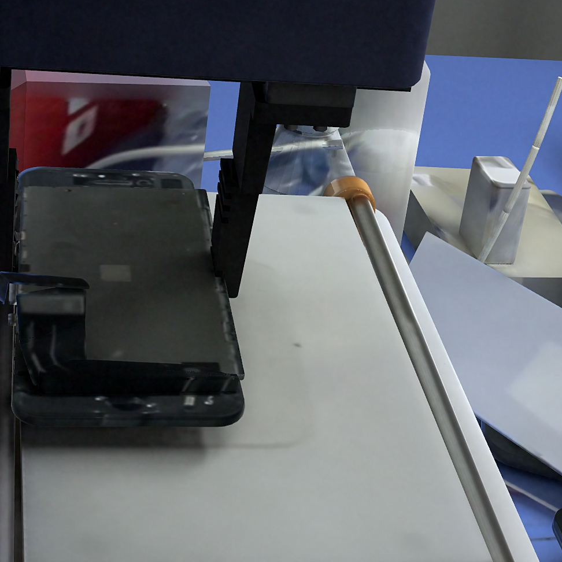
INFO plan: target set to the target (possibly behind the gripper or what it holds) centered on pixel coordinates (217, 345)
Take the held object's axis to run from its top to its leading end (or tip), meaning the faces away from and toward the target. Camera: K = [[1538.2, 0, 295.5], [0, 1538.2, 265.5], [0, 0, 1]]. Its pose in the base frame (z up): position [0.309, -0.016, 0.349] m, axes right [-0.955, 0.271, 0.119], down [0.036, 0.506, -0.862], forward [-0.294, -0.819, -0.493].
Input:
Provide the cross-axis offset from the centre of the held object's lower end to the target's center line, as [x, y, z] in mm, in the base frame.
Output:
[-27.1, 15.9, 0.0]
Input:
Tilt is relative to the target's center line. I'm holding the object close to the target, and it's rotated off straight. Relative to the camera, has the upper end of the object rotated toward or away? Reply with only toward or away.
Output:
toward
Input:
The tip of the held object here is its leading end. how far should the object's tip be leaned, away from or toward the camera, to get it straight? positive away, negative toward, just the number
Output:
-2°
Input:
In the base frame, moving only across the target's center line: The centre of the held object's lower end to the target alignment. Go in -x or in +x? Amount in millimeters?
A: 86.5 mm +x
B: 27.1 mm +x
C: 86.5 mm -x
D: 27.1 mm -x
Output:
D
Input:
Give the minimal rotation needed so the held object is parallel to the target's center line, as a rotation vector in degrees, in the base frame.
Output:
[2, 0, 0]
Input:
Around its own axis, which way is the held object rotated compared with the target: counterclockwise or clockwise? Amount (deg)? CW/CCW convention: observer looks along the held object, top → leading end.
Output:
clockwise, 1°
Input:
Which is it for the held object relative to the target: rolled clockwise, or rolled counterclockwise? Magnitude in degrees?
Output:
clockwise, 1°
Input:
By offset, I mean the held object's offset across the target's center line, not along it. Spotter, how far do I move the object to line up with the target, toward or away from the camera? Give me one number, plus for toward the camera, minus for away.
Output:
+8.6 mm
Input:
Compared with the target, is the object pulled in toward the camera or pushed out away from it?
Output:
Pushed out
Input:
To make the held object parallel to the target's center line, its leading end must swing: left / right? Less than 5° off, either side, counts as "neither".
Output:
neither
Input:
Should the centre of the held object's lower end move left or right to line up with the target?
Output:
right
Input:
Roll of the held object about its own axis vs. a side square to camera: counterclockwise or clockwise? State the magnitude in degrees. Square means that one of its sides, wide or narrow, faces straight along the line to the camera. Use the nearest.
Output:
counterclockwise, 5°
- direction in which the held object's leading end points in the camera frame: [-0.12, 0.85, 0.52]
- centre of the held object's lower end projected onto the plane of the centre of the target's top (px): (114, 320)
